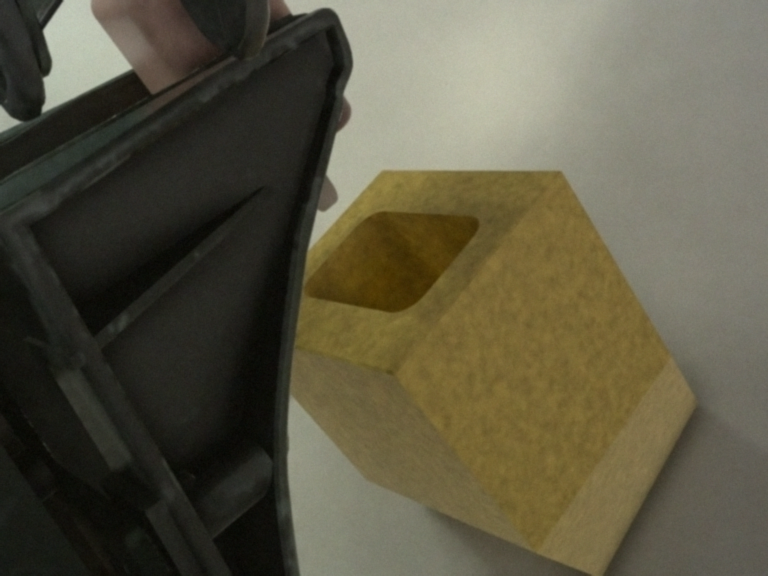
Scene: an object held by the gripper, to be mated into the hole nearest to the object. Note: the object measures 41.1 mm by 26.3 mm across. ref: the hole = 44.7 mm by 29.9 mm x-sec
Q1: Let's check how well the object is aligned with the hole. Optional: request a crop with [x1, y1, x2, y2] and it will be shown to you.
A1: [60, 0, 490, 430]
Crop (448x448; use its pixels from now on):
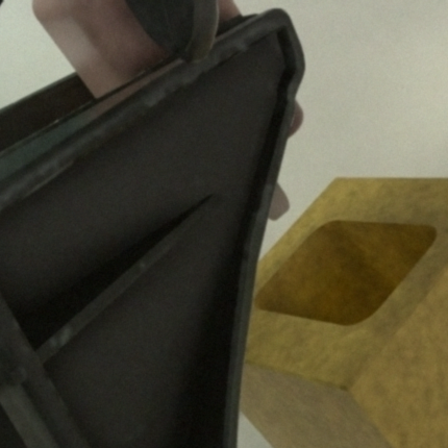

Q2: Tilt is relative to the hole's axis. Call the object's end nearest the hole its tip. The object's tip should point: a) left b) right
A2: b

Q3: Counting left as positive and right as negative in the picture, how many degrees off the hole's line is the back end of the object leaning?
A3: -2°

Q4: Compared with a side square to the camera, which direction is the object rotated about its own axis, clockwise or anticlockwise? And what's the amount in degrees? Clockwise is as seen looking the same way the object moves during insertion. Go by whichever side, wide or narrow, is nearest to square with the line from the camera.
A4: 14° anticlockwise

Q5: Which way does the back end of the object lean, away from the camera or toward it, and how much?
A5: Away from the camera, 2 degrees.

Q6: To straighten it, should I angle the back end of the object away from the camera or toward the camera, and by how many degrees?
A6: Toward the camera, 2 degrees

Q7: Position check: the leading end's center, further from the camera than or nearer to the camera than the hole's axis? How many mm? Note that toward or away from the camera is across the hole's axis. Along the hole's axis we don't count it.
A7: 3.1 mm further

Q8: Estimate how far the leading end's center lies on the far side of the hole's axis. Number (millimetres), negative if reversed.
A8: 3.1

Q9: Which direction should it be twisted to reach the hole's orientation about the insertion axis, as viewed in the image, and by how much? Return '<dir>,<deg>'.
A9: counterclockwise,11

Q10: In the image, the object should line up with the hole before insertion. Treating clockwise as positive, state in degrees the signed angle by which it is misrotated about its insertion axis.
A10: +11°

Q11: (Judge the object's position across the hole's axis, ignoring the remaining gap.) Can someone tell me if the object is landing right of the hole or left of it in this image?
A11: It's landing left of it.

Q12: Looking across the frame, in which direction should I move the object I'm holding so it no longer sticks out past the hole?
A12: To the right.

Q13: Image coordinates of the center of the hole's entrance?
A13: (340, 268)

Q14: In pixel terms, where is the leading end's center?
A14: (269, 210)

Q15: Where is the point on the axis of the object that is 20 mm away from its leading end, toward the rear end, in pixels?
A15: (217, 135)

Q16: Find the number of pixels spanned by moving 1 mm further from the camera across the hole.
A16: 2.1

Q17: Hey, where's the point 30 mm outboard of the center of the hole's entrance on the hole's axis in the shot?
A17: (263, 164)

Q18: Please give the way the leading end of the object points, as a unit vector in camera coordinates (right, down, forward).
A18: [0.51, 0.74, 0.45]

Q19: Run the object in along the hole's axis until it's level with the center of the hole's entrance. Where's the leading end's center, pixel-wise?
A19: (319, 276)
